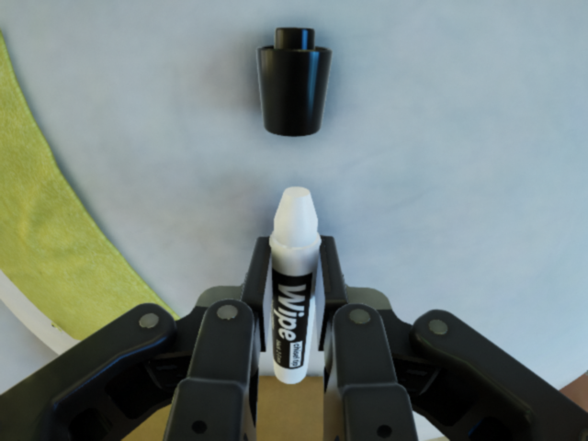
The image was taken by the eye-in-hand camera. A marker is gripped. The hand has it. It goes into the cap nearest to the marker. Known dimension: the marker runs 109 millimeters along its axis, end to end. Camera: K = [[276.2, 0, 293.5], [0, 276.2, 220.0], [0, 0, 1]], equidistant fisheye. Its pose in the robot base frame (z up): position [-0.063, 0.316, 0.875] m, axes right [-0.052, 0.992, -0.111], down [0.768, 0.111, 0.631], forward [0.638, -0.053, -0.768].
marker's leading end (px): (296, 191)
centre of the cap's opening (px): (292, 126)
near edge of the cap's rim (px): (291, 135)
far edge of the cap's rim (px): (292, 118)
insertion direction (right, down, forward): [0.03, -0.77, -0.64]
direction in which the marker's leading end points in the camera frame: [0.03, -0.87, -0.50]
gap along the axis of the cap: 20 mm
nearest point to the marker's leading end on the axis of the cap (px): (290, 186)
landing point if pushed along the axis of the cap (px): (299, 130)
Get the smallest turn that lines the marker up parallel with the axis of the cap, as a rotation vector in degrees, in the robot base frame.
[0, 10, -1]
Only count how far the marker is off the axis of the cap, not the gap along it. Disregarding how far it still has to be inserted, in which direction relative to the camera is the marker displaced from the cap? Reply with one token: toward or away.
toward
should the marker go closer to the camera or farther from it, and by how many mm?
farther from the camera, 3 mm
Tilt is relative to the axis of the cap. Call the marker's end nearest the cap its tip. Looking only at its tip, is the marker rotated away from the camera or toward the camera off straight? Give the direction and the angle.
Away from the camera, 10°
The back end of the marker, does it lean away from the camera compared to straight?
No
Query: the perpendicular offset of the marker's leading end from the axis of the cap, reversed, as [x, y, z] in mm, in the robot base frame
[0.0, -2.3, -2.9]
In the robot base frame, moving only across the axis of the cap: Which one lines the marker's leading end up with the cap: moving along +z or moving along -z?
-z
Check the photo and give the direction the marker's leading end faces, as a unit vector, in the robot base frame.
[-0.99, -0.04, -0.16]
